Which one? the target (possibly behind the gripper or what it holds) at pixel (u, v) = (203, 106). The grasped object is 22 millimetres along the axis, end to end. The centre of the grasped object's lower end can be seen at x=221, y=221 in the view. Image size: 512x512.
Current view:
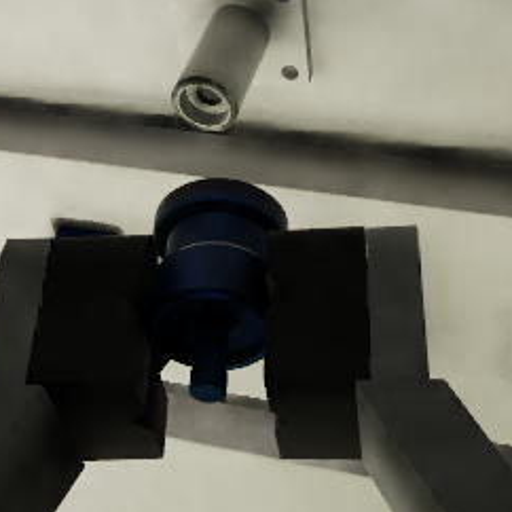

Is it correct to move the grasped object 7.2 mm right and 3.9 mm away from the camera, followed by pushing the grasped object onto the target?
No. That move goes the wrong way. Tilt the grasped object's back end 13 degrees left and 4 degrees away from the camera, pivoting on its leading end. Shift the grasped object 7.2 mm left and 3.9 mm away from the camera. Then push it straight on.
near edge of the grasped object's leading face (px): x=241, y=177
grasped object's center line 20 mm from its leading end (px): x=208, y=377
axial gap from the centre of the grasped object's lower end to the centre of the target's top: 18.5 mm
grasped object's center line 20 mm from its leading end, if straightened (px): x=160, y=370
